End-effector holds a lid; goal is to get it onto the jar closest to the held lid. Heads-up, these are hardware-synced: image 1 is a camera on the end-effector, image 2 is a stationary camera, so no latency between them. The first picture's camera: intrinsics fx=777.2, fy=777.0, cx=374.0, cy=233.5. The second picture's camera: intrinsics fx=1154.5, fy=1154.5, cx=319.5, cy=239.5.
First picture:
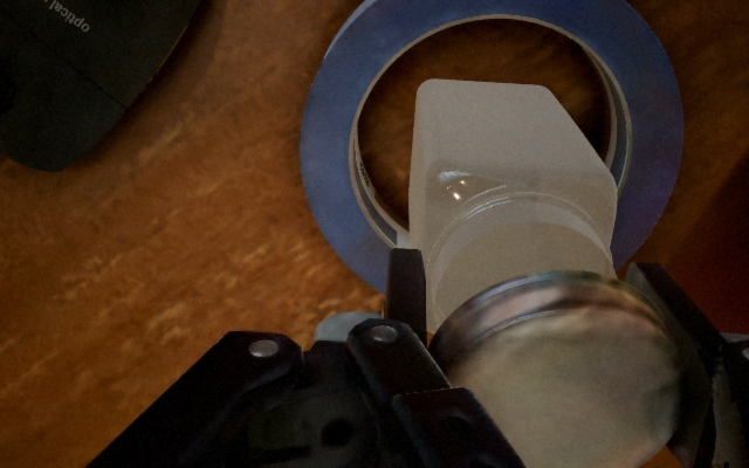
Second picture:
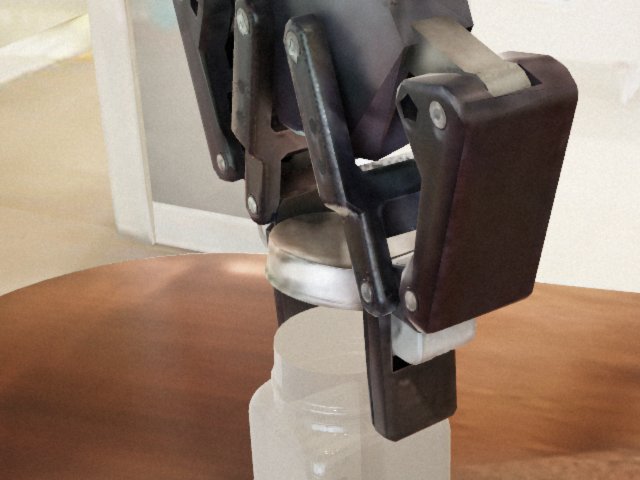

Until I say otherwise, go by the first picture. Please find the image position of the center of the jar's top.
(526, 306)
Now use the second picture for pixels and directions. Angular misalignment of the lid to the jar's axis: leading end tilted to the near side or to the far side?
near side
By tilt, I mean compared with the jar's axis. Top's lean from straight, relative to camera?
6° away from the camera.
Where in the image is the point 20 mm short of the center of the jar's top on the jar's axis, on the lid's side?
(341, 267)
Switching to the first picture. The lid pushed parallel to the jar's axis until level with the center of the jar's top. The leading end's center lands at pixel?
(533, 327)
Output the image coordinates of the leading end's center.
(546, 369)
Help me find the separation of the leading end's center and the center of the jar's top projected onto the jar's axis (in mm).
15.0
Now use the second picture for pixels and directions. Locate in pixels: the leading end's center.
(353, 277)
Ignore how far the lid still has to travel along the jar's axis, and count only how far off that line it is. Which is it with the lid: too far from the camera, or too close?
Too far from the camera, 3.9 mm.
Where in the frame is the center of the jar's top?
(344, 336)
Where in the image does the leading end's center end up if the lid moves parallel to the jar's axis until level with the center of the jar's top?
(355, 328)
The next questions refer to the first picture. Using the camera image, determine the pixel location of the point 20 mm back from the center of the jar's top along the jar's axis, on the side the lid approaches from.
(543, 363)
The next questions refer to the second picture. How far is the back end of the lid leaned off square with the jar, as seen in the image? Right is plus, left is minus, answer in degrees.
6°
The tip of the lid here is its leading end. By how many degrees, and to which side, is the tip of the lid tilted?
6° to the left
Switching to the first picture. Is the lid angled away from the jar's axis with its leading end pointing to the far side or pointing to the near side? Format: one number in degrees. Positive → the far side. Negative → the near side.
-9
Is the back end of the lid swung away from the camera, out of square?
Yes
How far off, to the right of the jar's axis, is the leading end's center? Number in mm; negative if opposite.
0.1
